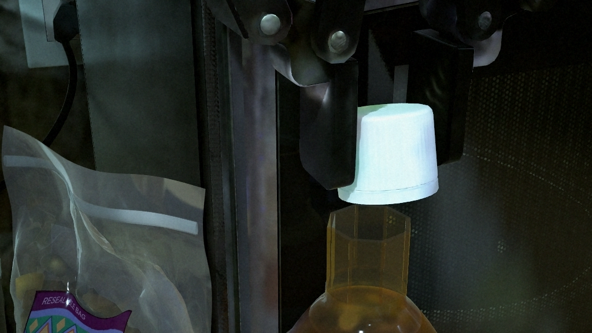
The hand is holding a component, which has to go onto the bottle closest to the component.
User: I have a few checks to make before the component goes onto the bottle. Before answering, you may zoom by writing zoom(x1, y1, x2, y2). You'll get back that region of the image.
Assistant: zoom(290, 50, 500, 260)
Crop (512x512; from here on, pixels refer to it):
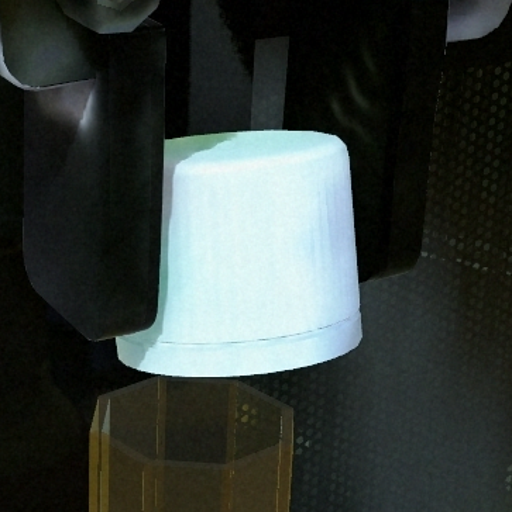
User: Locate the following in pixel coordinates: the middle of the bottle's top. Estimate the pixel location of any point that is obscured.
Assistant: (192, 419)
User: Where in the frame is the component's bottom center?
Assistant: (238, 345)
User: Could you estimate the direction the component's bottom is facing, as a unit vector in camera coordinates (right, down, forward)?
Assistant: [0.10, 0.98, 0.19]
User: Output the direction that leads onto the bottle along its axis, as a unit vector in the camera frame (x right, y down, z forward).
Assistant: [0.01, 0.92, 0.38]
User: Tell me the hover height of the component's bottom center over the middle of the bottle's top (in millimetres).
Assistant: 7.1 mm
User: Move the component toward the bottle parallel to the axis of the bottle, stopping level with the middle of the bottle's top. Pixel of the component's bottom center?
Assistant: (235, 397)
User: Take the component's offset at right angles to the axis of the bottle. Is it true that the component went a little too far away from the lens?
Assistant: Yes
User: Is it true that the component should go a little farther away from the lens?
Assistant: No
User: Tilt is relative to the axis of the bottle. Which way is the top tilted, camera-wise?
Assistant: Away from the camera.
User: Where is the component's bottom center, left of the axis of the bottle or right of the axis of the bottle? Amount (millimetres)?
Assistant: Right, 5.2 mm
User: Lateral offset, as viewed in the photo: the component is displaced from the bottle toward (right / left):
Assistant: Right
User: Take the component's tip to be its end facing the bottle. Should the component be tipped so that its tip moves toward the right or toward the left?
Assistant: Its tip should move toward the left.
